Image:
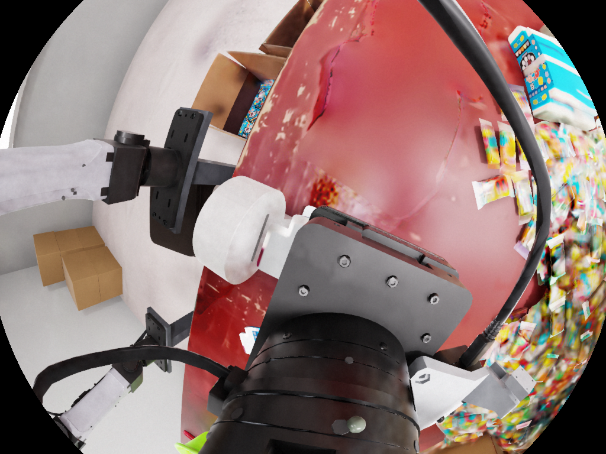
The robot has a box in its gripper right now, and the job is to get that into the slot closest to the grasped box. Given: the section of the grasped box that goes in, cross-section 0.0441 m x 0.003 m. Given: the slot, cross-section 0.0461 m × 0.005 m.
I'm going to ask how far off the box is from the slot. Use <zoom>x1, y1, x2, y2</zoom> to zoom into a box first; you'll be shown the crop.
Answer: <zoom>210, 200, 310, 300</zoom>
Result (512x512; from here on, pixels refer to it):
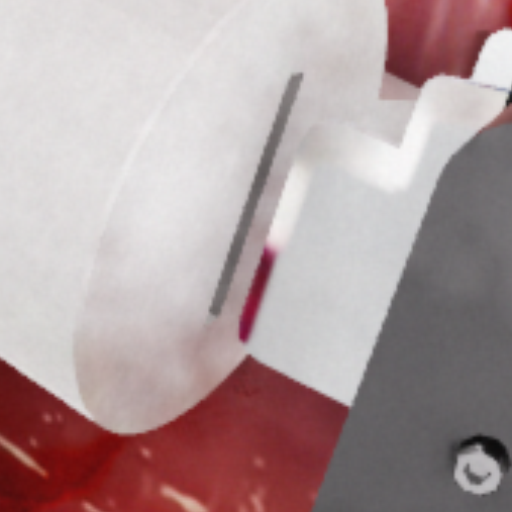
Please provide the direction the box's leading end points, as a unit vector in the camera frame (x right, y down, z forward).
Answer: [-0.91, -0.40, 0.13]
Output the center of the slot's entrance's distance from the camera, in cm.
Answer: 18.3 cm
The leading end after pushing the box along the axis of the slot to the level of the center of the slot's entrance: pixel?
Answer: [244, 217]
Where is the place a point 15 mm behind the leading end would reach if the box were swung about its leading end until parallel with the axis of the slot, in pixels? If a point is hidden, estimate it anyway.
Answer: [350, 274]
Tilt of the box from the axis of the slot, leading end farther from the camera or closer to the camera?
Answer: closer
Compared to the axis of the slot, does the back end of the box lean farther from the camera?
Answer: yes
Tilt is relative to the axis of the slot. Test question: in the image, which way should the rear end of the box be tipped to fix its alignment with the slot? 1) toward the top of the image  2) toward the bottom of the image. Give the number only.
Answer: 2
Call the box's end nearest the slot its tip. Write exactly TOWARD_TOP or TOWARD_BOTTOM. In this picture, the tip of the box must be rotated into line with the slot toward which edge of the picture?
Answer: TOWARD_TOP
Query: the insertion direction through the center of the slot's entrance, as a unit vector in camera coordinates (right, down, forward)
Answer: [-0.88, -0.42, 0.23]
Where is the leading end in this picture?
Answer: [271, 232]
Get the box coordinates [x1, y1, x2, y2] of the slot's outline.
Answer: [204, 72, 304, 326]
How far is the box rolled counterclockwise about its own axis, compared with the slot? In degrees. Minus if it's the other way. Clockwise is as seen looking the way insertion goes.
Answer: 1.8
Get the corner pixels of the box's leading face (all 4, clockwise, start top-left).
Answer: [305, 121], [312, 118], [240, 332], [233, 338]
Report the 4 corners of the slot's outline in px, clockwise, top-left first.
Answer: [290, 74], [304, 72], [219, 318], [204, 326]
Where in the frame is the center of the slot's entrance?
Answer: [251, 203]
